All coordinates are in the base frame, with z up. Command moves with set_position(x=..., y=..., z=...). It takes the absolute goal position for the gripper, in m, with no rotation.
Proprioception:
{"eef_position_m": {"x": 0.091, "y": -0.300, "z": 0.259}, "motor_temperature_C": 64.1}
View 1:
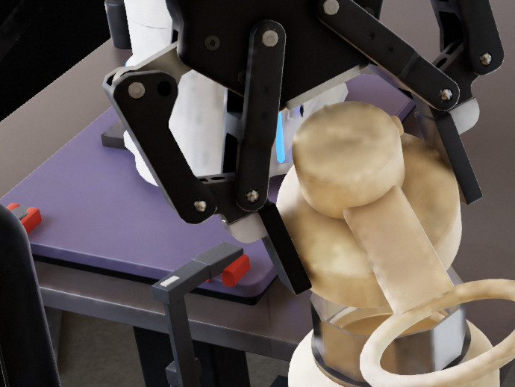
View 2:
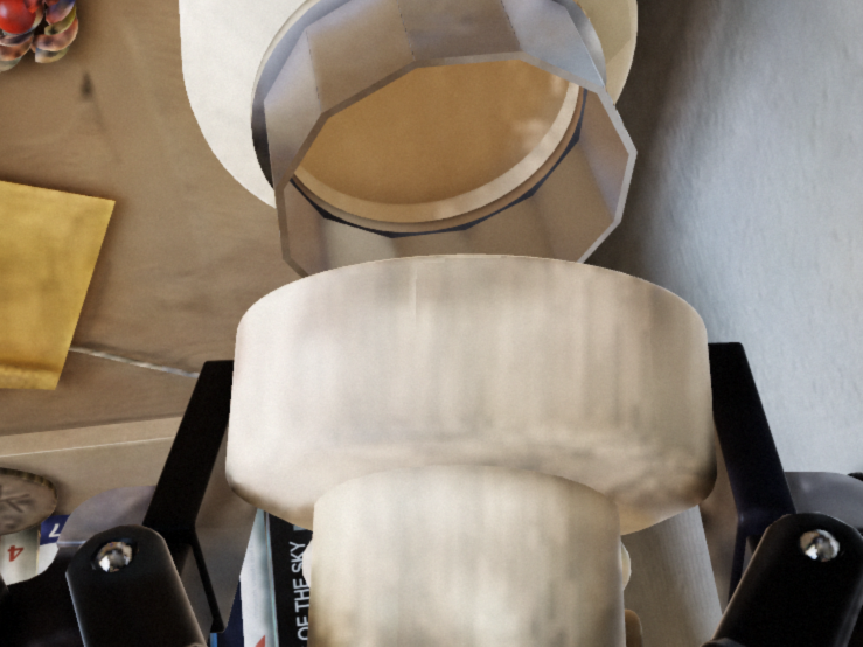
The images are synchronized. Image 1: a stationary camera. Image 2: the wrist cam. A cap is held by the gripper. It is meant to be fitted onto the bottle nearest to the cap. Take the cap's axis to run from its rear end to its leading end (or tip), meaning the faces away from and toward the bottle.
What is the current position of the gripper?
{"x": 0.091, "y": -0.300, "z": 0.259}
